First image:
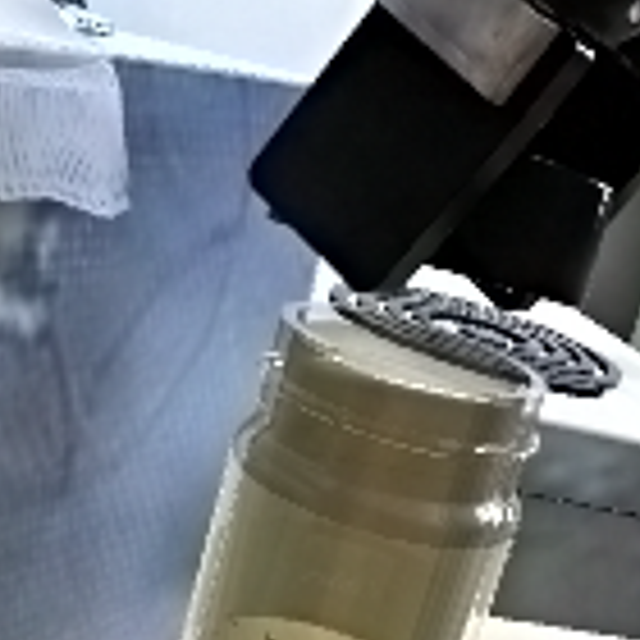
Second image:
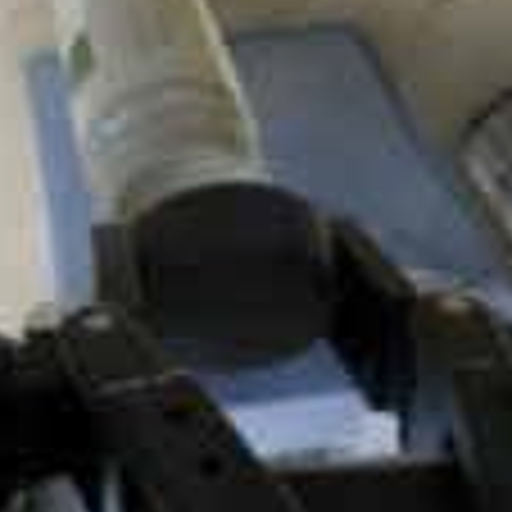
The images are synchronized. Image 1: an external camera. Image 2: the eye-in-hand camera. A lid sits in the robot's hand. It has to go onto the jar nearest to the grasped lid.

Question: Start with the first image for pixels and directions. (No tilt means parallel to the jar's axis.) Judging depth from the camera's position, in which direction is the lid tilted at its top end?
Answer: Away from the camera's position
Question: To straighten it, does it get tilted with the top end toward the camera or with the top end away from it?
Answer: Top toward
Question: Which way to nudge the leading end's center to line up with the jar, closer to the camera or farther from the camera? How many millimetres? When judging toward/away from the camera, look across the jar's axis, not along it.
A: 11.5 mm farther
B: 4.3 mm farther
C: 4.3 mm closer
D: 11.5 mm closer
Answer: B
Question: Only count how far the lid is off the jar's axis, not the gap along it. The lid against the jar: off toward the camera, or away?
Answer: toward the camera
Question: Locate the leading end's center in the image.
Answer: (425, 262)
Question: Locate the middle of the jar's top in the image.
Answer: (415, 345)
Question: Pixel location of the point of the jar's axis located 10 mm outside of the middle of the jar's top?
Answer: (435, 273)
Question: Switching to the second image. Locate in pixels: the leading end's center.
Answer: (222, 252)
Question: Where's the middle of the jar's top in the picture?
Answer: (186, 213)
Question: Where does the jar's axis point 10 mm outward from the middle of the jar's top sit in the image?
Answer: (197, 249)
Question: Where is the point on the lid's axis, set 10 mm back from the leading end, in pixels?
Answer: (228, 293)
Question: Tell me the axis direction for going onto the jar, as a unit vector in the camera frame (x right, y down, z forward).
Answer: [-0.13, -0.70, 0.71]
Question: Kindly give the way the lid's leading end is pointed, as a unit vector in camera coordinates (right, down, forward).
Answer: [-0.02, -0.74, 0.68]
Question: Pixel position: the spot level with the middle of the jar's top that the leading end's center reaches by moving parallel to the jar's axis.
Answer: (208, 210)
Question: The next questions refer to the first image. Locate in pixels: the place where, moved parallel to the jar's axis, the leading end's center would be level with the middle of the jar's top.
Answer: (401, 348)
